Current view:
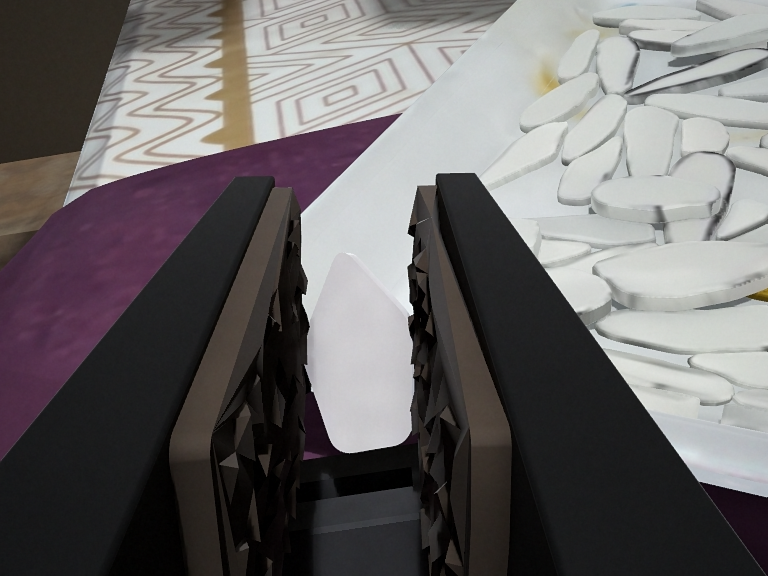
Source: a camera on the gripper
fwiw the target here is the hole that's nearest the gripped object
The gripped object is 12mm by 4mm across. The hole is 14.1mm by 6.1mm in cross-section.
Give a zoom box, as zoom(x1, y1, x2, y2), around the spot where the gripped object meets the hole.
zoom(150, 126, 600, 576)
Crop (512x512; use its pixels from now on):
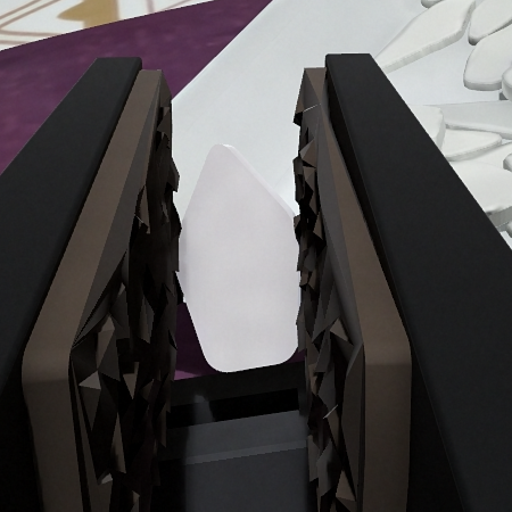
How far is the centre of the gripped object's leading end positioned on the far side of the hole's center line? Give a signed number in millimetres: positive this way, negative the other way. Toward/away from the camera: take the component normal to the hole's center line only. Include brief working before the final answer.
Leading end at [256, 364], hole at [228, 408]
Gap along the axis ≈ 5.2 mm
Pushed straight in, it lands at [264, 416]
Its miss has a component of 13.7 px nearer to the camera
Scale that way ≈ 3.73 px/mm
Offset = 13.7 / 3.73 = 3.7 mm
Answer: -3.7
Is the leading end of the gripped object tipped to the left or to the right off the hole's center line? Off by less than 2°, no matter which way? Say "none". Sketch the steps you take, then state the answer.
Leading end at [256, 364]
20 mm back along its center line: [227, 157]
If it were straight, that would be at [222, 158]
The difference has a component of 5.2 px to the right
At about 10.61 px/mm, that's 5.2 / 10.61 = 0.5 mm
Its back end leans asin(0.5 / 20) = 1° that way, so its leading end points to the left
Answer: none
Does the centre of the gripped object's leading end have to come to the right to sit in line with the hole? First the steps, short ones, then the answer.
Leading end at [256, 364], hole at [228, 408]
Gap along the axis ≈ 5.2 mm
Pushed straight in, it lands at [264, 416]
Its miss has a component of 33.9 px to the right
Scale that way ≈ 10.2 px/mm
Offset = 33.9 / 10.2 = 3.3 mm
Answer: no
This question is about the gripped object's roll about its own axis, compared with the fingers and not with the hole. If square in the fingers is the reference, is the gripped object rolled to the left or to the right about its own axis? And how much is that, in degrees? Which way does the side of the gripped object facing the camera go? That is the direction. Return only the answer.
left, 10°
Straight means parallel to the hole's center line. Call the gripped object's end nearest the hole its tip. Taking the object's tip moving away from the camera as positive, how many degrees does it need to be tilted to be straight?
7°
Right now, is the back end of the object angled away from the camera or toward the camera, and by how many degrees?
Away from the camera, 7 degrees
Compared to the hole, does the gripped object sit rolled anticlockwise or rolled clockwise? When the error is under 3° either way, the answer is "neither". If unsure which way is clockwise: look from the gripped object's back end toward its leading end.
clockwise
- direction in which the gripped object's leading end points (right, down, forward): [0.14, 0.99, 0.00]
